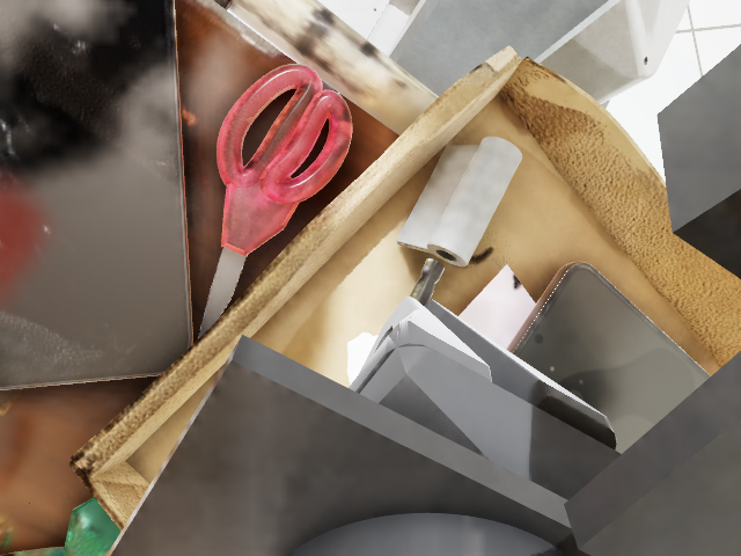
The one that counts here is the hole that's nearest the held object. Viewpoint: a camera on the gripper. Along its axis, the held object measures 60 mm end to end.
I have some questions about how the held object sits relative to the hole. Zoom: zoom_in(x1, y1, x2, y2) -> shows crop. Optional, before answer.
zoom_in(370, 220, 490, 340)
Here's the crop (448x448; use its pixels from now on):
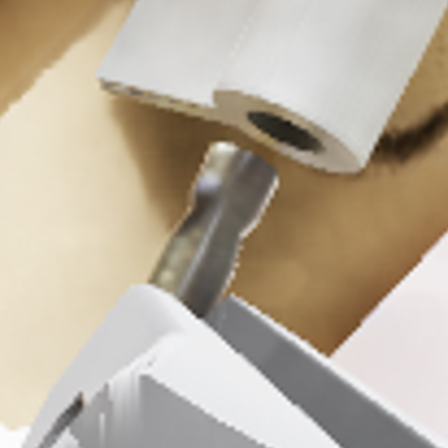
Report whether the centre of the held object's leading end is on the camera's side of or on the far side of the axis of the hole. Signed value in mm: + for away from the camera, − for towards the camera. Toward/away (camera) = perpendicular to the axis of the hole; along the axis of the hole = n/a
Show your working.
Leading end at (249, 155), hole at (285, 132)
Gap along the axis ≈ 2.8 mm
Pushed straight in, it lands at (263, 127)
Its miss has a component of 5.7 px away from the camera
Scale that way ≈ 2.93 px/mm
Offset = 5.7 / 2.93 = 1.9 mm
=> +1.9
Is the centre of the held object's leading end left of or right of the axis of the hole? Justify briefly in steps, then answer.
Leading end at (249, 155), hole at (285, 132)
Gap along the axis ≈ 2.8 mm
Pushed straight in, it lands at (263, 127)
Its miss has a component of 21.4 px left
Scale that way ≈ 11.44 px/mm
Offset = 21.4 / 11.44 = 1.9 mm
=> left
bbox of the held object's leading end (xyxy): [215, 136, 282, 173]
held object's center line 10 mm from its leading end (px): (198, 253)
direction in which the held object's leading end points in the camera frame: [0.46, -0.87, 0.18]
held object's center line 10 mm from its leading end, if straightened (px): (197, 252)
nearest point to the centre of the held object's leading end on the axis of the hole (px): (270, 160)
